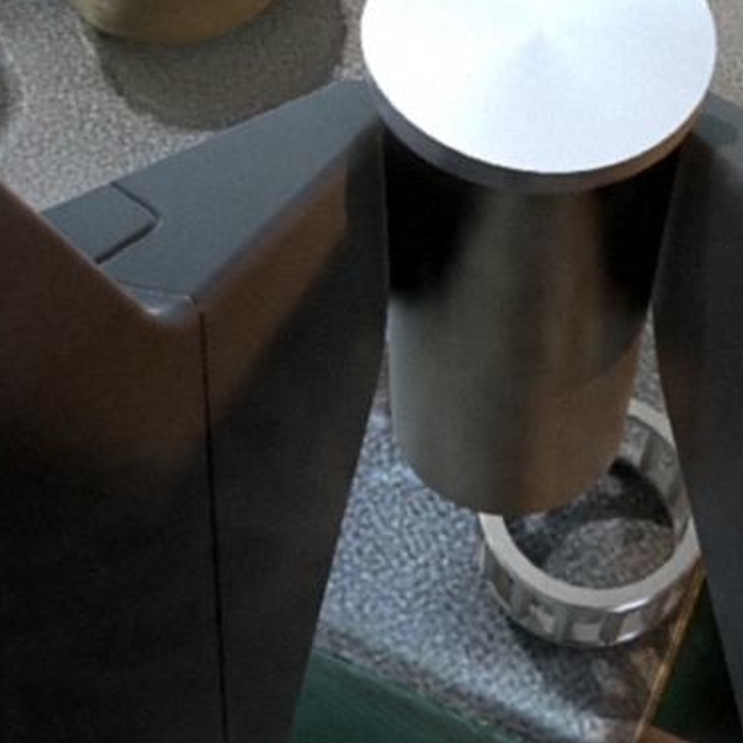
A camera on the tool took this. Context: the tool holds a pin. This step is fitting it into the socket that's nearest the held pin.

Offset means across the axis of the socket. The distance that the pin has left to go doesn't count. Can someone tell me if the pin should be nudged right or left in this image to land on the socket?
It should be nudged right.
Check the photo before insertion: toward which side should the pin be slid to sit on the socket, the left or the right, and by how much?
The right, 9.4 mm
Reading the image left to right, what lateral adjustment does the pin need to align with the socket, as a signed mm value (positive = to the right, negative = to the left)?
+9.4 mm
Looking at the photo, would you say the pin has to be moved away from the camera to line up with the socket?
Yes
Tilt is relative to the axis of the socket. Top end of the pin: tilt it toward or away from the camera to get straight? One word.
toward
